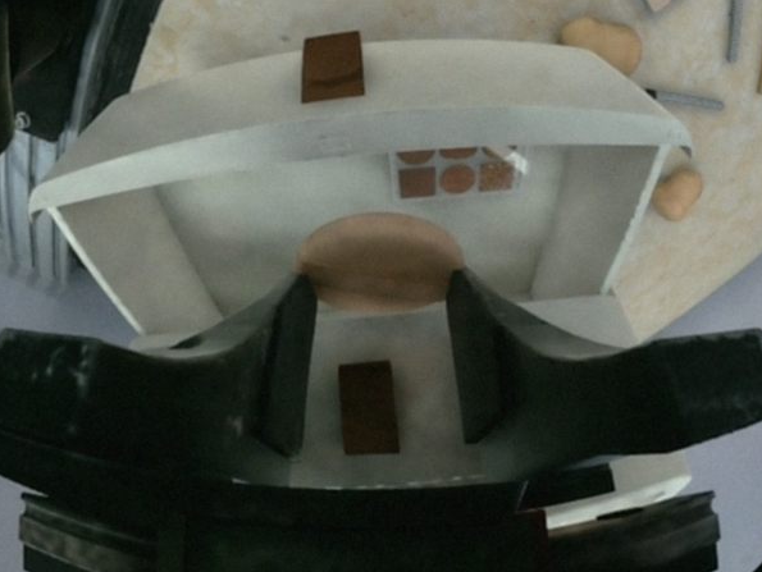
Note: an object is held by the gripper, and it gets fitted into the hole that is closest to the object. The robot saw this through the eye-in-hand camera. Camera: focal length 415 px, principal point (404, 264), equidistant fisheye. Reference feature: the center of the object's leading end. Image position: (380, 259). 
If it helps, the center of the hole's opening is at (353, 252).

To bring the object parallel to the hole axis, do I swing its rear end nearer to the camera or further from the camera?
Nearer

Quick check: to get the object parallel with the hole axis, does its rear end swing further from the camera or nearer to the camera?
Nearer

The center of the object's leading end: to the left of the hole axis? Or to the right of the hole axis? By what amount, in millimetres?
Right, 9.8 mm

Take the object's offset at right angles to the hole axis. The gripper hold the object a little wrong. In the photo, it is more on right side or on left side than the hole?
Right side

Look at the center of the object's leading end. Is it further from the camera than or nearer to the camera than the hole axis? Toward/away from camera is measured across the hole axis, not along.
Nearer

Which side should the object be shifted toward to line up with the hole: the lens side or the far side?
the far side

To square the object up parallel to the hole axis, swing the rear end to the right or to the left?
Right

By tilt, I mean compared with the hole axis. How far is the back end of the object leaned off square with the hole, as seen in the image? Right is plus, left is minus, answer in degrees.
-2°

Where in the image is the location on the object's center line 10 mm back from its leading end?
(380, 284)

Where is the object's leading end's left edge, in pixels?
(299, 259)

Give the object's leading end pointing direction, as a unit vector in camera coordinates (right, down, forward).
[-0.04, -0.86, 0.51]

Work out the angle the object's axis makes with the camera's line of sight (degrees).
59°

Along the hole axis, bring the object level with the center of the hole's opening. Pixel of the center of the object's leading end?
(379, 238)

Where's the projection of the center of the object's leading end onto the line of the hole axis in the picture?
(353, 273)

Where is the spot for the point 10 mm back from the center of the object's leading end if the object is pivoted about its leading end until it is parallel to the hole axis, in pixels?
(382, 281)

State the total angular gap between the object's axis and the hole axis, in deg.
13°
